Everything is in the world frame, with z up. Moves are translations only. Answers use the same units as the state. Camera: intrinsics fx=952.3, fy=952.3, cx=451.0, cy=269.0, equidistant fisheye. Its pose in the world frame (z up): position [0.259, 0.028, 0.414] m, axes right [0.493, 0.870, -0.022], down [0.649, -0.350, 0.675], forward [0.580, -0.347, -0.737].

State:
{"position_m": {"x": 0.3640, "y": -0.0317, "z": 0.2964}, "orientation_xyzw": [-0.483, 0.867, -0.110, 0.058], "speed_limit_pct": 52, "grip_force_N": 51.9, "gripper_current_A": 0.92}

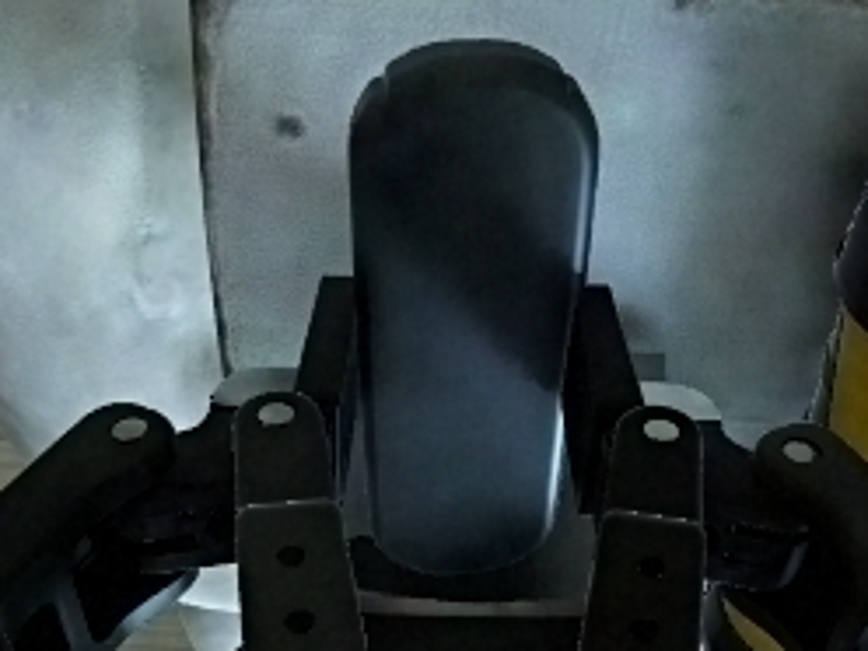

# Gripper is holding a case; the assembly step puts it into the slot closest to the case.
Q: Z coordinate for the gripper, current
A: 0.2964
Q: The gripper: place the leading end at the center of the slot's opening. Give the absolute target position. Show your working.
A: Now at {"x": 0.3640, "y": -0.0317, "z": 0.2964}
Move by {"x": 0.0002, "y": -0.0092, "z": 0.0001}
x: 0.3640 + 0.0002 = 0.3642
y: -0.0317 - 0.0092 = -0.0409
z: 0.2964 + 0.0001 = 0.2965
=> {"x": 0.3642, "y": -0.0409, "z": 0.2965}
